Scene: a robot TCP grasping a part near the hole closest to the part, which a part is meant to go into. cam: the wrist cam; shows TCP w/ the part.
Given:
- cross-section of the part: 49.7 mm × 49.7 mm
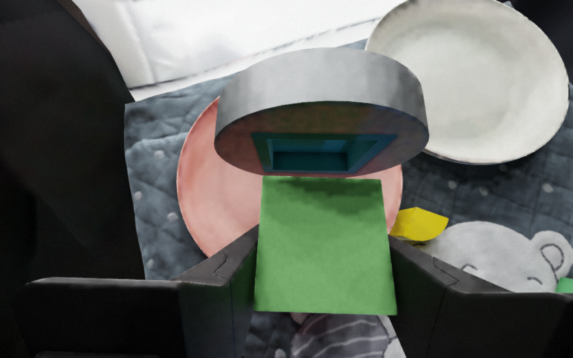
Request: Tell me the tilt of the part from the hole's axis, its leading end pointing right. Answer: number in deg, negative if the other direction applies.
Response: 0
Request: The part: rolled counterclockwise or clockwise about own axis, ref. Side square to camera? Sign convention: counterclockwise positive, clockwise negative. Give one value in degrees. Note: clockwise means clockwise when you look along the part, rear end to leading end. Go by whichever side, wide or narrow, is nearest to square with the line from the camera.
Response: -8
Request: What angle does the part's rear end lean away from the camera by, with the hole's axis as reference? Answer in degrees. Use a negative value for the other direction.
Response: -6
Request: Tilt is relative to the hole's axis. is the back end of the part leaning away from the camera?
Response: no
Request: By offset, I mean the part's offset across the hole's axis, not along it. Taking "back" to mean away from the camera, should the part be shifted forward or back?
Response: back
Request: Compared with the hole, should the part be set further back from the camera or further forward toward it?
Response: Further back
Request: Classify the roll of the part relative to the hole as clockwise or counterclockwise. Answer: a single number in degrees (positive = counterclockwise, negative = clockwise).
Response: 0
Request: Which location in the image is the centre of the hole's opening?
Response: (315, 158)
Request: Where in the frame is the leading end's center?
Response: (314, 193)
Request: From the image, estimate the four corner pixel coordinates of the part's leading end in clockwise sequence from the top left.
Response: (262, 174), (381, 178), (348, 205), (269, 202)
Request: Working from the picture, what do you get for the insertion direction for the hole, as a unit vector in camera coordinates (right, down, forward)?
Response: [0.02, -0.97, 0.24]
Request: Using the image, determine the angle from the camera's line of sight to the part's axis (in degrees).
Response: 74 degrees
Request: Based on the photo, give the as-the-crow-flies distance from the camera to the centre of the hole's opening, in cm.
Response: 12.5 cm
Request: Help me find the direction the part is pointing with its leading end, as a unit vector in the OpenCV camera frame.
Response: [0.03, -0.94, 0.34]
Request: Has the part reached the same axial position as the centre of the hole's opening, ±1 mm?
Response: no
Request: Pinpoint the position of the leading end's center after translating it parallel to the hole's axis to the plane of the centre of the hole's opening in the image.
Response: (313, 155)
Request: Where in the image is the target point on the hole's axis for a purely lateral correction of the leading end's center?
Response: (315, 194)
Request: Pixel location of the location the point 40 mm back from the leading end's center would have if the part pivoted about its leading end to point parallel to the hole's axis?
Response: (315, 275)
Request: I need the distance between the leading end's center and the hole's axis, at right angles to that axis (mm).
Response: 4.3 mm
